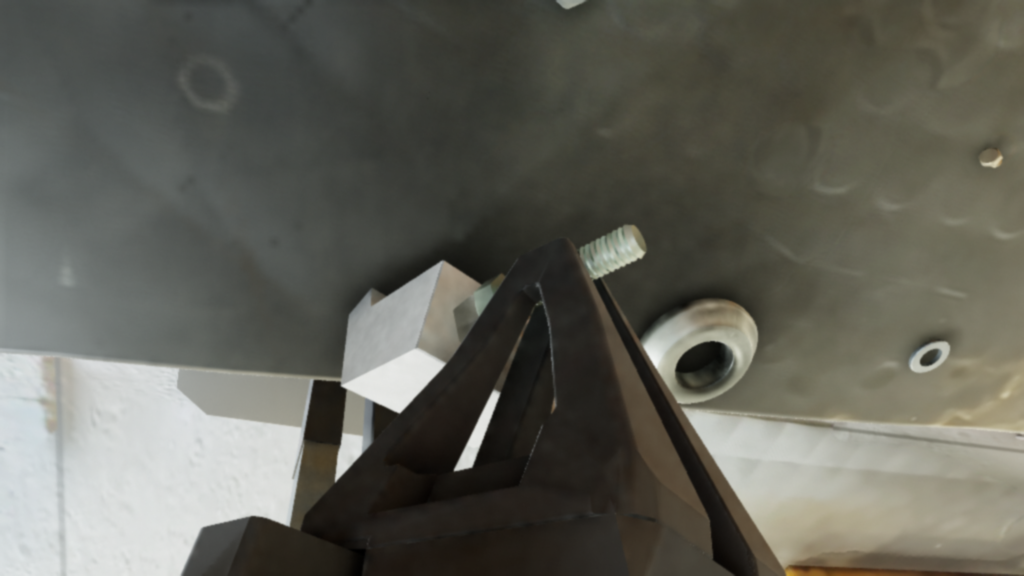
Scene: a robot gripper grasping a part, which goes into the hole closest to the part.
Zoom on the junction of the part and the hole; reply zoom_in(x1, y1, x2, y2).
zoom_in(390, 170, 660, 440)
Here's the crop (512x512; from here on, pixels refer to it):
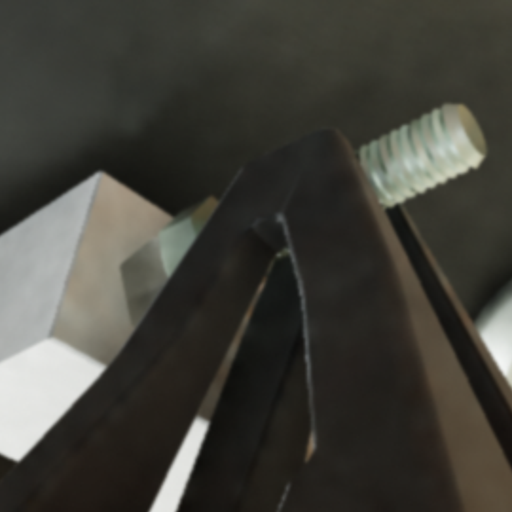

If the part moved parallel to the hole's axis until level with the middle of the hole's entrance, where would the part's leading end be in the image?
(161, 282)

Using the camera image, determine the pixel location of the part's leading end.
(191, 267)

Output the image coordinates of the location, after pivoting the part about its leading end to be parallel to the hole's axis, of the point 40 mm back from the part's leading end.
(417, 155)

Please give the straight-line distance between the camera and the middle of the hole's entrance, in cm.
15.4 cm

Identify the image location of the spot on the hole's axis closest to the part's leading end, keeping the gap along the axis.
(197, 279)

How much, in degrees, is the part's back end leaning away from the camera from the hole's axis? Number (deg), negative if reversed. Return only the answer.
14

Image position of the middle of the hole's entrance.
(167, 294)

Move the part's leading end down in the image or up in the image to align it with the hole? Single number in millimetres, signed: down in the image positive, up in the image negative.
1.9

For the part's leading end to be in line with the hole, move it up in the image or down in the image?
down

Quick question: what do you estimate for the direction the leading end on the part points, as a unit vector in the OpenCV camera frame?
[-0.79, 0.40, 0.47]
